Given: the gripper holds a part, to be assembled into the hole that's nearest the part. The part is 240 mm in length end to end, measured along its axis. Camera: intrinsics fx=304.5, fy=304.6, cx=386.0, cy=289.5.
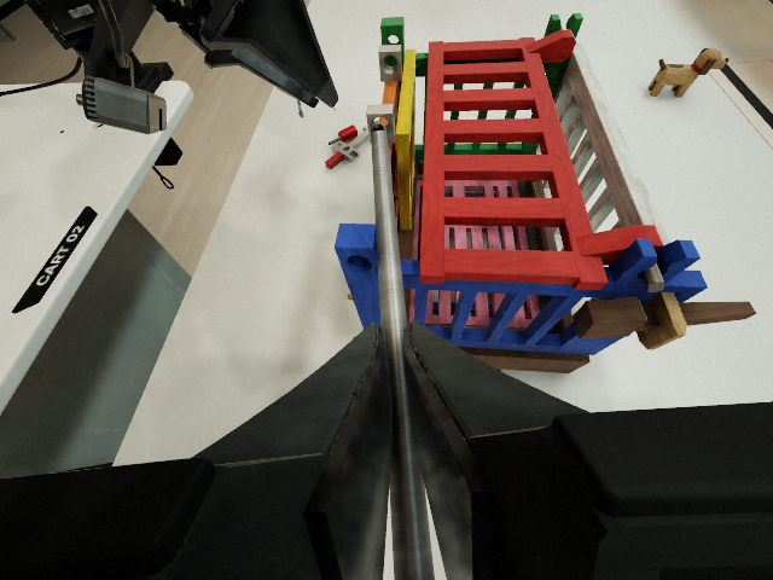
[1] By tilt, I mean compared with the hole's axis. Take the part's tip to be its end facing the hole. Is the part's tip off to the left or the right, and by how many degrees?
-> The left, 7°
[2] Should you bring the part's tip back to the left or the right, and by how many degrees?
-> The right, 7°
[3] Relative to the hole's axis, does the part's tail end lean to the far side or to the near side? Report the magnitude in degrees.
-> near side, 7°
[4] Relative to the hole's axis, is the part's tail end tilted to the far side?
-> no
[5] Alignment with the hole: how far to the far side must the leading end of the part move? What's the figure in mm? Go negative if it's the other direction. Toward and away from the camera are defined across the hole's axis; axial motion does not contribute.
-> +3.1
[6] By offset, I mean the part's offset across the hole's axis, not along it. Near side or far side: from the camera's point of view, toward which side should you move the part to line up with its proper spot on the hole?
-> Far side
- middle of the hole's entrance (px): (380, 126)
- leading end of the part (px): (378, 124)
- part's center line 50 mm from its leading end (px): (382, 184)
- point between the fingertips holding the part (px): (395, 338)
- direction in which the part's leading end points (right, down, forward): [-0.06, -0.82, 0.57]
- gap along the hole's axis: 4.0 mm
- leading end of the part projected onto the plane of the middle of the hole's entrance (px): (378, 120)
